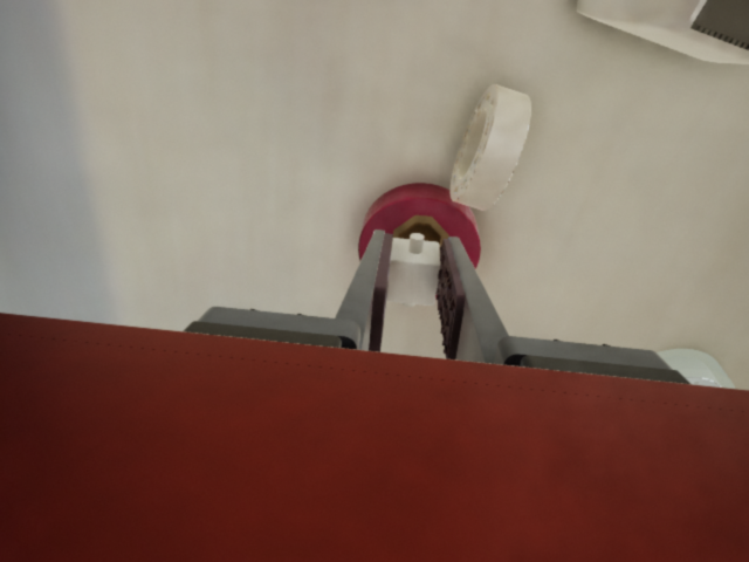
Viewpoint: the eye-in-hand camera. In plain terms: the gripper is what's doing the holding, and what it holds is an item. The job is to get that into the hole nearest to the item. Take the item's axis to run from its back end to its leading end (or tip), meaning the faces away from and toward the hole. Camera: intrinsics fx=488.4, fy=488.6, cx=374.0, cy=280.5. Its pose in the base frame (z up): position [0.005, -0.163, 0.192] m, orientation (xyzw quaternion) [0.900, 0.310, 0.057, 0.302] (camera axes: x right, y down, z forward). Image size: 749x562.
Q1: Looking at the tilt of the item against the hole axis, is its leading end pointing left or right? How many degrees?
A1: 0 deg
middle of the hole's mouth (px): [418, 253]
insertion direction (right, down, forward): [0.08, -0.58, 0.81]
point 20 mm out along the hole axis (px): [418, 280]

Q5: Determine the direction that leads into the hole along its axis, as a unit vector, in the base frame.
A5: [0.00, 0.00, -1.00]
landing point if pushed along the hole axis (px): [414, 225]
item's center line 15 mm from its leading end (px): [412, 281]
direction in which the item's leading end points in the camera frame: [0.09, -0.54, 0.84]

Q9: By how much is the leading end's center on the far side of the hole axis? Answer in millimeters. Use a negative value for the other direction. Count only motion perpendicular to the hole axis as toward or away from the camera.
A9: -13.5

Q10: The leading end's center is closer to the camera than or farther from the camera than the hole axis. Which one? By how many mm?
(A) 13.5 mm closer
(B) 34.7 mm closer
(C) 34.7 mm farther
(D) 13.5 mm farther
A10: A

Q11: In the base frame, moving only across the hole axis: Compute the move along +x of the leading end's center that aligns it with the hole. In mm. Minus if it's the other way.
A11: 10.0

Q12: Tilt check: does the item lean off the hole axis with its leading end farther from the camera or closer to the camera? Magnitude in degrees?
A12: farther, 3 deg
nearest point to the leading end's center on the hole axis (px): [417, 288]
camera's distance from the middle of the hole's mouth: 21.0 cm

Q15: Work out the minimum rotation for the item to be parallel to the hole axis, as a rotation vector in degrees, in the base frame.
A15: [2, 2, 0]
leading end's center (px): [413, 259]
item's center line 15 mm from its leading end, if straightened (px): [412, 282]
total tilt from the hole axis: 3 deg
